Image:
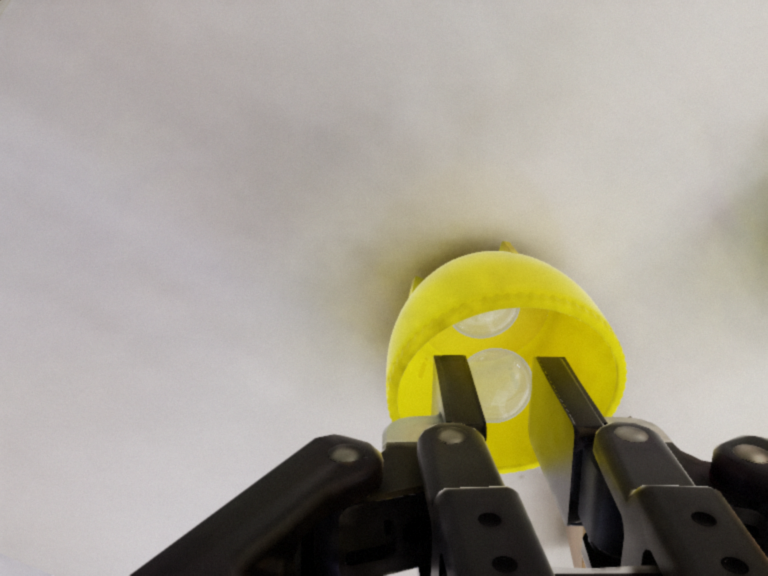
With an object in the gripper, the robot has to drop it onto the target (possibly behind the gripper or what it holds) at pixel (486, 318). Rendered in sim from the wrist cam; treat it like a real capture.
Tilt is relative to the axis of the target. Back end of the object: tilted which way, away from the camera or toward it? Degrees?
Toward the camera, 9.1°
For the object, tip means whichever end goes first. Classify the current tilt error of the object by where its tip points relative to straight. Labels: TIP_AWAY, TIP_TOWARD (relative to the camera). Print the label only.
TIP_AWAY
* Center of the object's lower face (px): (491, 380)
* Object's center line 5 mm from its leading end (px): (495, 392)
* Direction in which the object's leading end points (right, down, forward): [-0.02, -0.45, 0.89]
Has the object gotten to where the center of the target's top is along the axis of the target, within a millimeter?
No
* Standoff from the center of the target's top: 22.6 mm
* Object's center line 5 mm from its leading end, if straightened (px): (495, 394)
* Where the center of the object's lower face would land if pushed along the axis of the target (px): (476, 322)
